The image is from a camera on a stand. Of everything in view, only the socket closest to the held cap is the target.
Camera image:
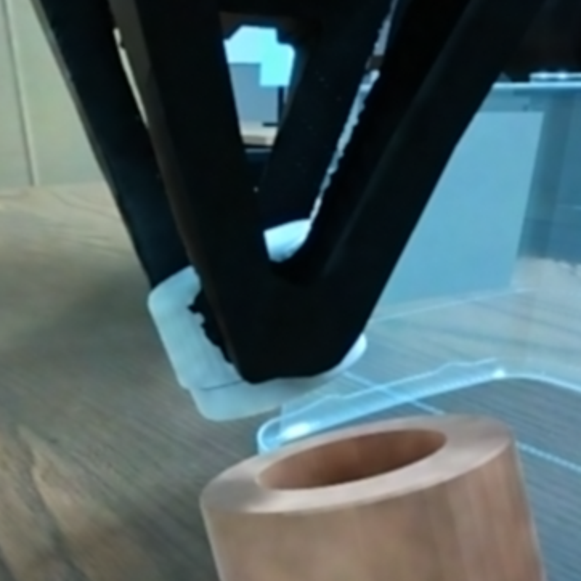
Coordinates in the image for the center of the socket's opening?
[349, 457]
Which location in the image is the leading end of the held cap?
[282, 377]
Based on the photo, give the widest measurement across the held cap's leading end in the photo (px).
179 px
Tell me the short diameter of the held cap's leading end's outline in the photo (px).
49 px
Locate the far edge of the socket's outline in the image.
[341, 439]
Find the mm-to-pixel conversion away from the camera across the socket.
1.4
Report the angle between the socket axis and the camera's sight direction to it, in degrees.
77 degrees
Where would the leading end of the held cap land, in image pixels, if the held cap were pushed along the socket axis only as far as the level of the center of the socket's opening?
[305, 467]
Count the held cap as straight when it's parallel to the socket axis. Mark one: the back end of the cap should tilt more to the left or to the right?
right
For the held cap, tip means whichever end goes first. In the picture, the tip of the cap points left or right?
right
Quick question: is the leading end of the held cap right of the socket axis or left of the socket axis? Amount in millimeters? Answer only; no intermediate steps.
left, 7.3 mm
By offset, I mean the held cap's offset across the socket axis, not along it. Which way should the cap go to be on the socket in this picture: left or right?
right
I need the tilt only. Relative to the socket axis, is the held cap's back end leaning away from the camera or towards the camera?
towards
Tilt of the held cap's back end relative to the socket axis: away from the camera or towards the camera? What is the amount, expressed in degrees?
towards, 10 degrees
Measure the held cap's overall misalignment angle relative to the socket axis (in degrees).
13 degrees
